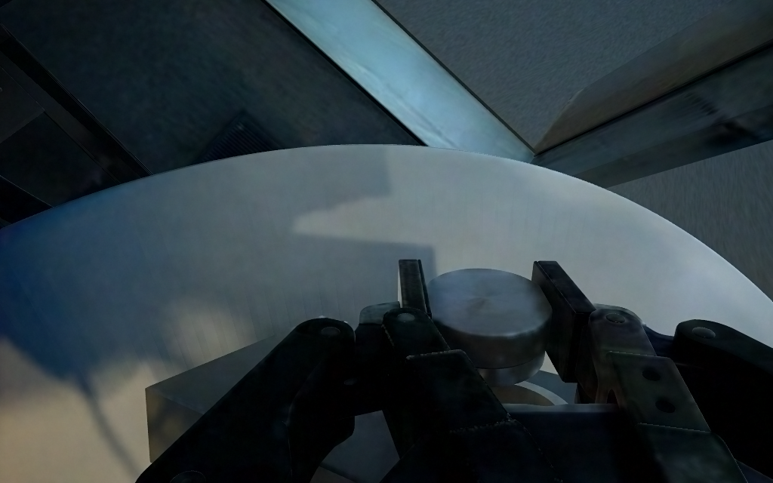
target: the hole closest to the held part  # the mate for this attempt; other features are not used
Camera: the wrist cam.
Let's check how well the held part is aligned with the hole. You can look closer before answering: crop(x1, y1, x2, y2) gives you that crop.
crop(280, 153, 610, 483)
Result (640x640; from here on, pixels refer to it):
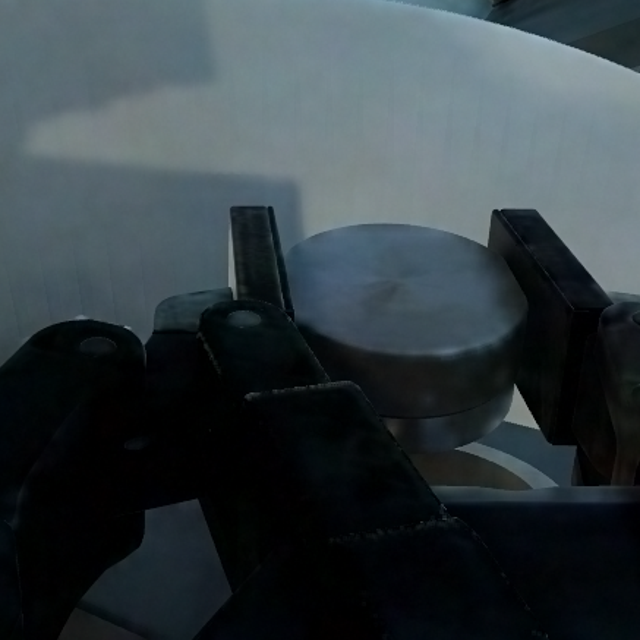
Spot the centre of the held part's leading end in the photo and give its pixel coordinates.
(391, 375)
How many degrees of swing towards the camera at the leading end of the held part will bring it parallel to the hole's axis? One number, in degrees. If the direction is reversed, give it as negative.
14.2
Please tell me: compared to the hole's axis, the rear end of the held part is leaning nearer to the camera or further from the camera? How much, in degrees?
14.2° nearer
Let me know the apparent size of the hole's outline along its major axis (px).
251
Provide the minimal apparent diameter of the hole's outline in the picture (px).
119
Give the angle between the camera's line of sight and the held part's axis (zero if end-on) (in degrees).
54.2
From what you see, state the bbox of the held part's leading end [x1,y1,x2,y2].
[274, 311, 513, 454]
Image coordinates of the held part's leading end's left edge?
(275, 363)
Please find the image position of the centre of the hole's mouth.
(419, 495)
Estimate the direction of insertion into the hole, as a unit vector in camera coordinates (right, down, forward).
[-0.02, 0.98, 0.19]
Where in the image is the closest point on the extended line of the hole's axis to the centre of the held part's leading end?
(427, 371)
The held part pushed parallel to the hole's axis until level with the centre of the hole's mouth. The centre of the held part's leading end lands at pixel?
(383, 501)
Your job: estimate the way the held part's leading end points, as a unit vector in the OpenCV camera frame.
[0.02, 0.91, 0.42]
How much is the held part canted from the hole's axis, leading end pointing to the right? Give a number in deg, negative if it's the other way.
-0.3
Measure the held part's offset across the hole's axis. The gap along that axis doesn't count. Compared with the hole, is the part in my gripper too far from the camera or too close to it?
It's too close to the camera.
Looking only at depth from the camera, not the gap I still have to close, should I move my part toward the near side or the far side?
Toward the far side.
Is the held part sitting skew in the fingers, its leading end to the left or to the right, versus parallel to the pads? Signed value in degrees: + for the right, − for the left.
2.1
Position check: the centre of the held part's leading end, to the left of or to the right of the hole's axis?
Left
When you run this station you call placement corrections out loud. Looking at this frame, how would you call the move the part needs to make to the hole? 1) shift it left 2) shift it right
2
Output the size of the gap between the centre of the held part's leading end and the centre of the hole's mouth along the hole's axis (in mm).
22
